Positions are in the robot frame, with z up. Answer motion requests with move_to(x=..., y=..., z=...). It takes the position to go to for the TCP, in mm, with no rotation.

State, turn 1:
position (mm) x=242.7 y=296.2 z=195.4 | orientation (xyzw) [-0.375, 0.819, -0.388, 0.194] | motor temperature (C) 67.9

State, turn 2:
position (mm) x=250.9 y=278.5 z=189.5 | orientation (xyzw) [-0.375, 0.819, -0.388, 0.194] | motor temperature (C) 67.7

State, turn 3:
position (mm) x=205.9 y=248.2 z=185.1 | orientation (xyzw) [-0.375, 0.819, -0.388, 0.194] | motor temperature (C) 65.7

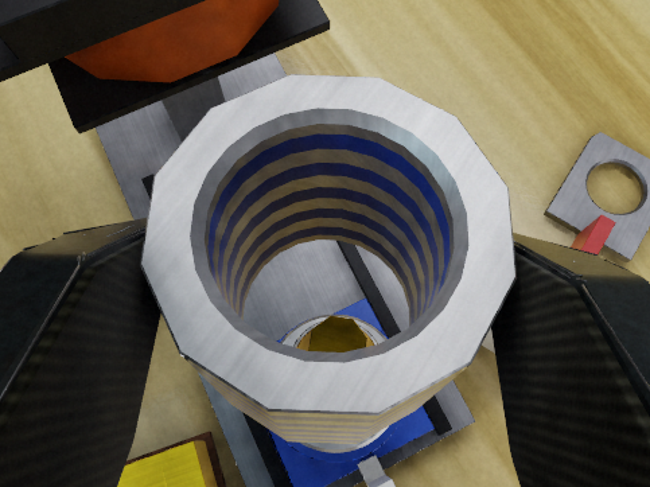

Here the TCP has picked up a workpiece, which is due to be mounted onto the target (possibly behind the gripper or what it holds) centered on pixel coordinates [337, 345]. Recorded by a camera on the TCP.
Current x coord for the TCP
205.9 mm
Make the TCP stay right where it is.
move_to(x=205.9, y=248.2, z=185.1)
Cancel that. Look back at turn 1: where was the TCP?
x=242.7 y=296.2 z=195.4
